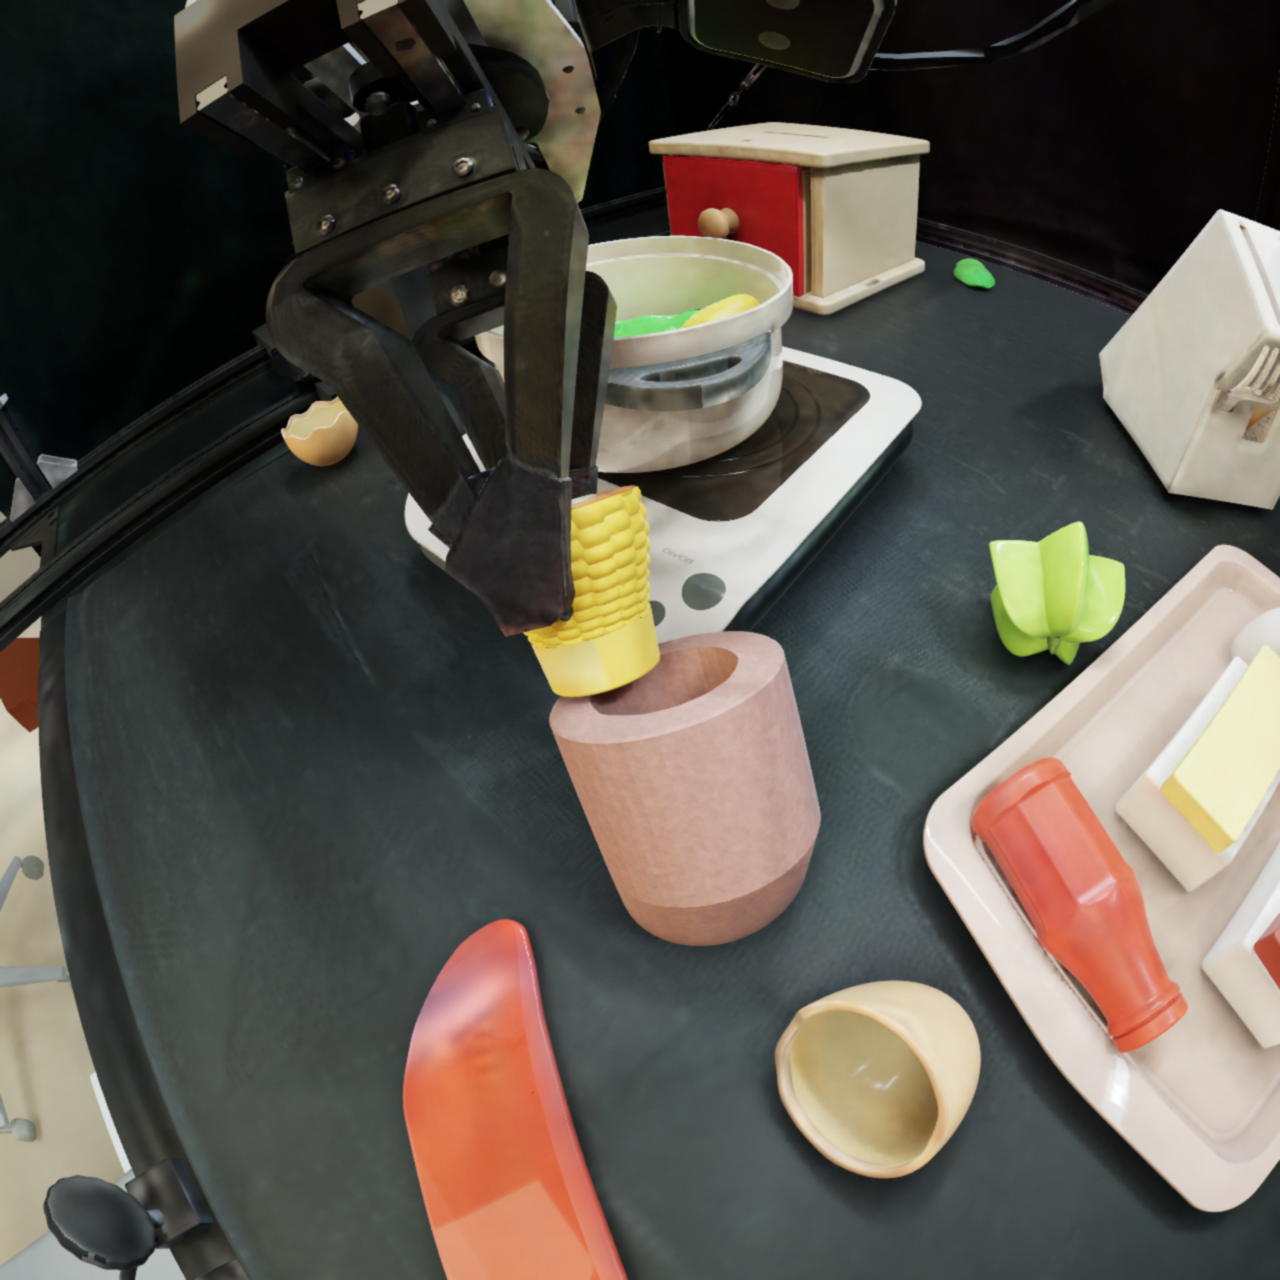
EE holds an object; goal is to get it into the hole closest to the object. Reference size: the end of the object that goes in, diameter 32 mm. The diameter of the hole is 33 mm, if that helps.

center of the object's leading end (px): (606, 673)
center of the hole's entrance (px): (663, 678)
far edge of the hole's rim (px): (653, 656)
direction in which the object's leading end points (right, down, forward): [0.28, 0.92, 0.27]
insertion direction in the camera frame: [0.29, 0.91, 0.28]
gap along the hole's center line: 1.2 mm
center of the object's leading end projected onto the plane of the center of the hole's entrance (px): (608, 678)
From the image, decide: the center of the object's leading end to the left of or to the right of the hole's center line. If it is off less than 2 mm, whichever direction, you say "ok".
left
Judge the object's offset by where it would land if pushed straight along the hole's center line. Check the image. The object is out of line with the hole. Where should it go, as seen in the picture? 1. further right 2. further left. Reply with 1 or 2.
1
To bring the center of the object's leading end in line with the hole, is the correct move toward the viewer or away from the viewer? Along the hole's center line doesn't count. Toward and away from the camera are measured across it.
toward
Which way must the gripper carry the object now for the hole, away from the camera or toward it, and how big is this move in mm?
Toward the camera, 12.2 mm.
